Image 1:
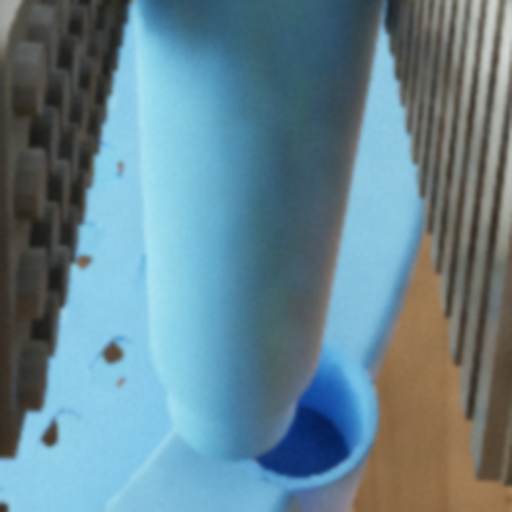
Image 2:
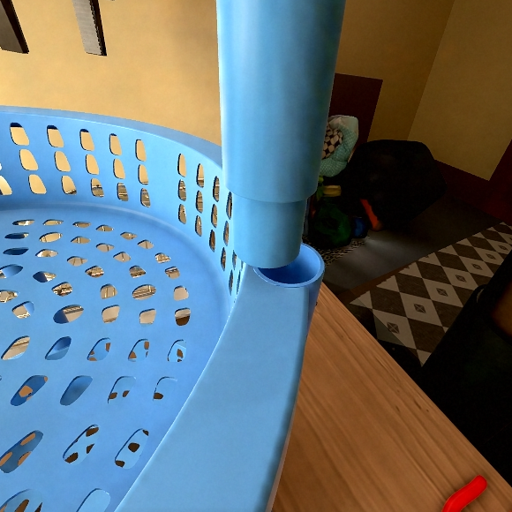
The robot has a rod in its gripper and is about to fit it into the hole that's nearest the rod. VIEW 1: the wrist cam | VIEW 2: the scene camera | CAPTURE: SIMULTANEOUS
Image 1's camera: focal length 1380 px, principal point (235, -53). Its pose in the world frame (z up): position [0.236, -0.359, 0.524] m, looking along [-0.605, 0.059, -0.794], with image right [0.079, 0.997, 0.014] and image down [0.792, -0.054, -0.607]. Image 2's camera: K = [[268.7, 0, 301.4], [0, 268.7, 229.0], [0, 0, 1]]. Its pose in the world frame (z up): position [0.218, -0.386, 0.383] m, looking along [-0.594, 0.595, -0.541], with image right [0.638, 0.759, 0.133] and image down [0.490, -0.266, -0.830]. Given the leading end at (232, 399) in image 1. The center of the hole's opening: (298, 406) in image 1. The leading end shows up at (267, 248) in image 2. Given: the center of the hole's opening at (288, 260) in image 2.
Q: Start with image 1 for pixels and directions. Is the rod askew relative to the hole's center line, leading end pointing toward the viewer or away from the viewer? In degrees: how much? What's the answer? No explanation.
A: 3.0° toward
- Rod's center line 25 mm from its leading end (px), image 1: (237, 317)

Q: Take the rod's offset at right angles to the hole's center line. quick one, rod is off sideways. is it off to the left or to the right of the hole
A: to the left
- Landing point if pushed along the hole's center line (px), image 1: (231, 422)
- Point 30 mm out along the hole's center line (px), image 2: (301, 167)
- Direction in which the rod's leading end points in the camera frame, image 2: [-0.11, 0.86, 0.50]

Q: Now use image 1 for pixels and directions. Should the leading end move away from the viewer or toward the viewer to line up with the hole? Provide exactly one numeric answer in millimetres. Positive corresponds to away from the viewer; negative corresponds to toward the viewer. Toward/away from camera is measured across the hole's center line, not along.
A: 3.3
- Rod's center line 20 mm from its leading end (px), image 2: (271, 175)
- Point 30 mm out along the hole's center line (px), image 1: (310, 323)
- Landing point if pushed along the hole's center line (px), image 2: (265, 275)

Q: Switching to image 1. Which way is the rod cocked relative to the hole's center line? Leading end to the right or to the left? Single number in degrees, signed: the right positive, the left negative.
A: -0.5

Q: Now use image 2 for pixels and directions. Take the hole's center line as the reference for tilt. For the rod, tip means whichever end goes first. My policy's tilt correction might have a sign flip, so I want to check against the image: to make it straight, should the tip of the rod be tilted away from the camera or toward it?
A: The tip should be tilted away from the camera.

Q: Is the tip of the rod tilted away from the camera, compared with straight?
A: No
